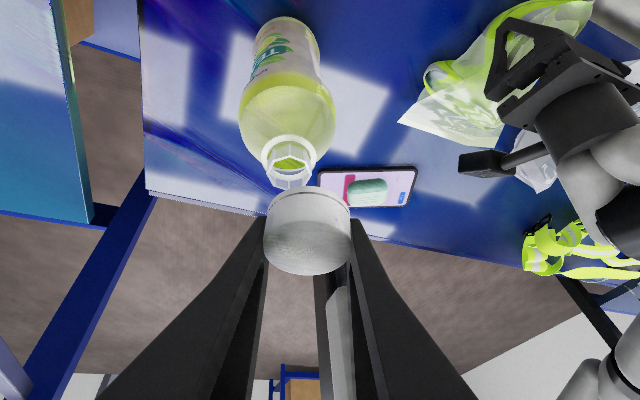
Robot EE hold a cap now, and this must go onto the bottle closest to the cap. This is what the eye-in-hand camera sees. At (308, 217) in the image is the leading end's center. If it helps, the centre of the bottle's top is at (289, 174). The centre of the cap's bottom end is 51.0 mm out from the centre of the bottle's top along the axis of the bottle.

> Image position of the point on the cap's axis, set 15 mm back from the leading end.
(307, 249)
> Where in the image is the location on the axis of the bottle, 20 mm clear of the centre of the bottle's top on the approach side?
(289, 198)
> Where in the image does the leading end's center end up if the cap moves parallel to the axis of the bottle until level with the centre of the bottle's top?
(303, 143)
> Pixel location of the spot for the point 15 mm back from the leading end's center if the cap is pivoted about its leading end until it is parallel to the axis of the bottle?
(310, 249)
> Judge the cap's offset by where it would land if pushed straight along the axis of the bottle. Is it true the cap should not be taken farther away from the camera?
No
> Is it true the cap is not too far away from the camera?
Yes
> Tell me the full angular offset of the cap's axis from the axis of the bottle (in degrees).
5 degrees
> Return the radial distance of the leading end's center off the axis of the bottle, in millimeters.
20.5 mm
